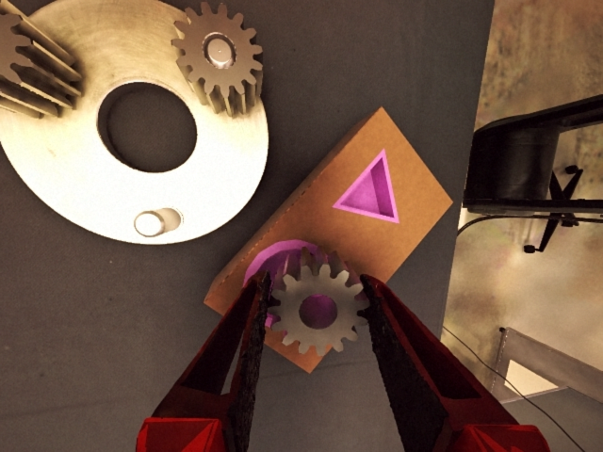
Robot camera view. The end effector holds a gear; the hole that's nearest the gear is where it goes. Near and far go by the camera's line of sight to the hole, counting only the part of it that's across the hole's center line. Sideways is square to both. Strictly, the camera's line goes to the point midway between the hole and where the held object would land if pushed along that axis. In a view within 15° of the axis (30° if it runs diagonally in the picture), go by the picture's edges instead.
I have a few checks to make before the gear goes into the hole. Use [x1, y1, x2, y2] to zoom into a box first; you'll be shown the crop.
[230, 190, 440, 400]
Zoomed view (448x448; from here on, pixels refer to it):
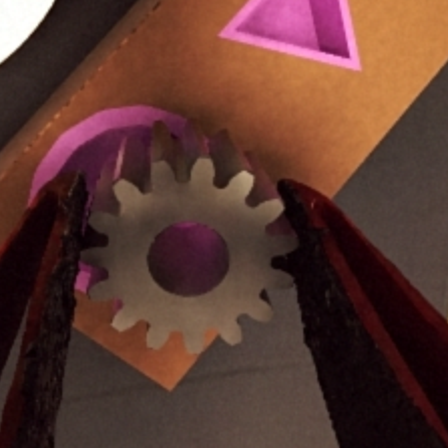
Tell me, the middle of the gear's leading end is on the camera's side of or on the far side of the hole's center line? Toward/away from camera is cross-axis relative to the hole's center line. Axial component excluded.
Camera's side
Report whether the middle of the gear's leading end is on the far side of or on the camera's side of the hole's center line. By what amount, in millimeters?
Camera's side, 2.2 mm
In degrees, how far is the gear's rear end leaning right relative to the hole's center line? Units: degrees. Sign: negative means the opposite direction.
-13.9
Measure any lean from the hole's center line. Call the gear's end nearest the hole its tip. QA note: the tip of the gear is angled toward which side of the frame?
Right
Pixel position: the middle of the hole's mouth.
[131, 204]
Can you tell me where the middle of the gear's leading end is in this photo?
[181, 198]
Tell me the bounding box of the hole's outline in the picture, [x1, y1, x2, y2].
[47, 125, 207, 280]
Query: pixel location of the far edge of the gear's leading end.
[219, 266]
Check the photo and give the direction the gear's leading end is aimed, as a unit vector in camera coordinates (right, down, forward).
[0.01, -0.18, 0.98]
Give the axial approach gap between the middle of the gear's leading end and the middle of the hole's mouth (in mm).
16.4 mm
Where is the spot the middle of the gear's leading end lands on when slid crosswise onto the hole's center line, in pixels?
[144, 232]
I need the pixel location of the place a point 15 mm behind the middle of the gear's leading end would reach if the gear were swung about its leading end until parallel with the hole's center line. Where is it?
[202, 226]
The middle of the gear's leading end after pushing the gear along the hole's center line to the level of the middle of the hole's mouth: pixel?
[163, 175]
